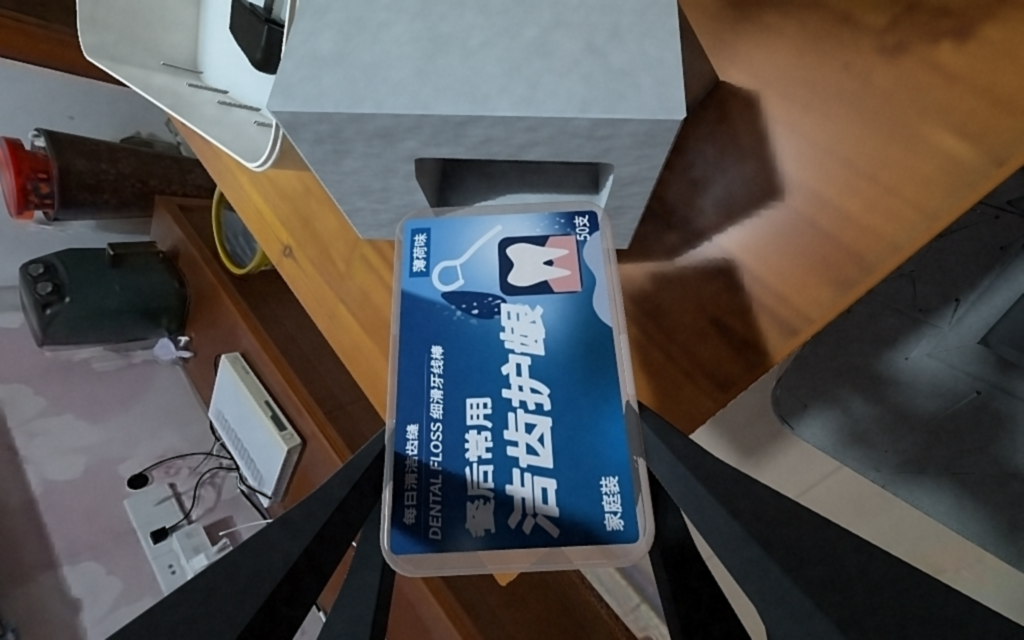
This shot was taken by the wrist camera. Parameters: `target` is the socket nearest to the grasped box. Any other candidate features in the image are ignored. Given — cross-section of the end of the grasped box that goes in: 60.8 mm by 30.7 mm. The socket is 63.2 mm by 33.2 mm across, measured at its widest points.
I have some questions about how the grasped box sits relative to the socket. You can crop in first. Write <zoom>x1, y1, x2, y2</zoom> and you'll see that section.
<zoom>140, 0, 760, 620</zoom>
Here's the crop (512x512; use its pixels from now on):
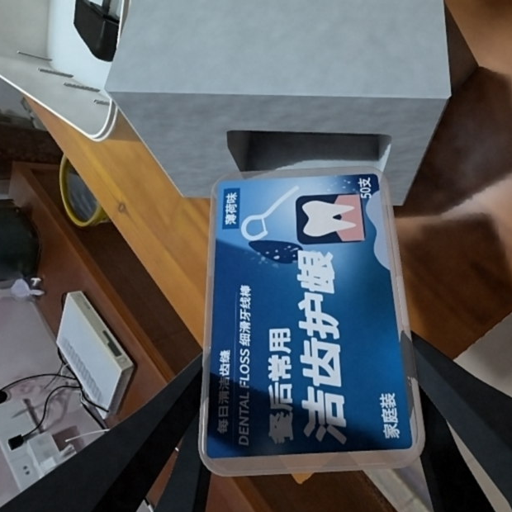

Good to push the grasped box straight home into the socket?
No. Swing the grasped box's rear end 7° left, pivoting on its leading end. Move the grasped box 2 mm right and 7 mm farther from the camera. Then guide it straight in.

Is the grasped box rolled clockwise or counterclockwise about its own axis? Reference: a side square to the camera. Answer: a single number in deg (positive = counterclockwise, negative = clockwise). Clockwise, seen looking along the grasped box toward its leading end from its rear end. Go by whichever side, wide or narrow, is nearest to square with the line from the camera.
1
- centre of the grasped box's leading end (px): (299, 189)
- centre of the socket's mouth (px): (308, 159)
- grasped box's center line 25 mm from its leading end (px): (303, 251)
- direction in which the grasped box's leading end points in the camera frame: [-0.06, -0.94, 0.34]
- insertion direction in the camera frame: [0.07, -0.94, 0.33]
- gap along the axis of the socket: 18 mm
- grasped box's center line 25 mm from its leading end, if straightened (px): (294, 251)
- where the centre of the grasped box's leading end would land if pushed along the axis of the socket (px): (303, 148)
